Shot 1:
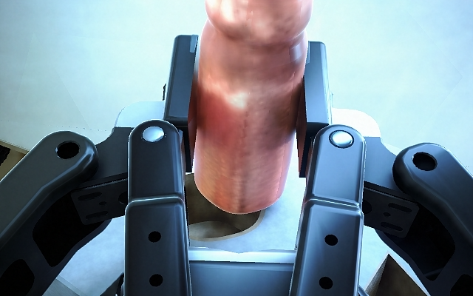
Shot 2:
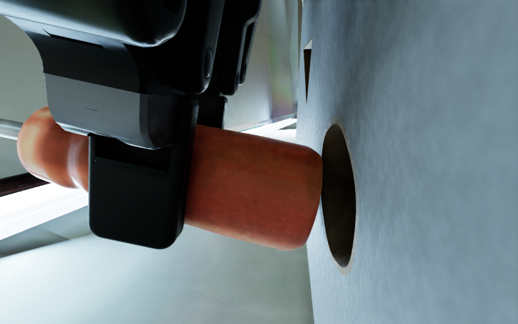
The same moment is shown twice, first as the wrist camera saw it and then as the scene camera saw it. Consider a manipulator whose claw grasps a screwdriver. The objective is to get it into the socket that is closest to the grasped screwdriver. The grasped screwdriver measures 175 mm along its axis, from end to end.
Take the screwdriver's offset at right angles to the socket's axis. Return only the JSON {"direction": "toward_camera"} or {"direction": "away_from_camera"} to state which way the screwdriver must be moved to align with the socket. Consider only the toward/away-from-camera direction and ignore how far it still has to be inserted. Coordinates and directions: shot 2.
{"direction": "toward_camera"}
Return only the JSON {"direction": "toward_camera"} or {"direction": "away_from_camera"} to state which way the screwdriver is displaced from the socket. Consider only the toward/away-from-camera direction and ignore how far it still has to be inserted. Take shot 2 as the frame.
{"direction": "away_from_camera"}
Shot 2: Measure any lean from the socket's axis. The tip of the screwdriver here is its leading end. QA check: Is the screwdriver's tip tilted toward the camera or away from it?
The tip is tilted 5° away from the camera.
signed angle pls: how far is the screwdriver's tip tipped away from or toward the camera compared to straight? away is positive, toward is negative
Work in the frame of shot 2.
+5°
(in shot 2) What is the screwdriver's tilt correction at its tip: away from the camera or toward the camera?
The tip needs 5° toward the camera.
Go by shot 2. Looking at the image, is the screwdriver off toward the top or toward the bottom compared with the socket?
It's off toward the bottom of the image.
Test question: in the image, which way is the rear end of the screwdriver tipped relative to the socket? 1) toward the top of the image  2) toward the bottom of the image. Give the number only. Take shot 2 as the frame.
1
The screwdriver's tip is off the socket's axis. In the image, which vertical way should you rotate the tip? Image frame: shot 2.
Up
